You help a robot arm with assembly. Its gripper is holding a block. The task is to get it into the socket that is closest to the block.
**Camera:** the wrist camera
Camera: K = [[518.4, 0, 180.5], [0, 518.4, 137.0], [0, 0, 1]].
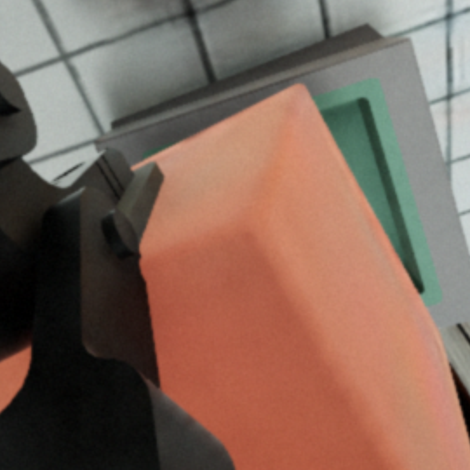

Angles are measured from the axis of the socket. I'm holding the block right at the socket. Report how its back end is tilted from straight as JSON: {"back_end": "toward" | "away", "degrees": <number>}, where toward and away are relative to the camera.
{"back_end": "away", "degrees": 4}
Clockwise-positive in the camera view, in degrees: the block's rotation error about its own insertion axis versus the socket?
-11°
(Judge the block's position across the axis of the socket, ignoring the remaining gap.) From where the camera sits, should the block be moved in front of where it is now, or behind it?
behind
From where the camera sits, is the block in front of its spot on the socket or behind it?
in front
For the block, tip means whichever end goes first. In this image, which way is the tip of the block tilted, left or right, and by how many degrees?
Right, 13 degrees
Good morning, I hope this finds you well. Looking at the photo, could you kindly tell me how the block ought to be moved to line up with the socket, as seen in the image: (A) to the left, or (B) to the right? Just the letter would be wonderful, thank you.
B
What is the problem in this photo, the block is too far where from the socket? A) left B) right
A
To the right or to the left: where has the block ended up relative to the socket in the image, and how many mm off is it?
To the left, 16.1 mm
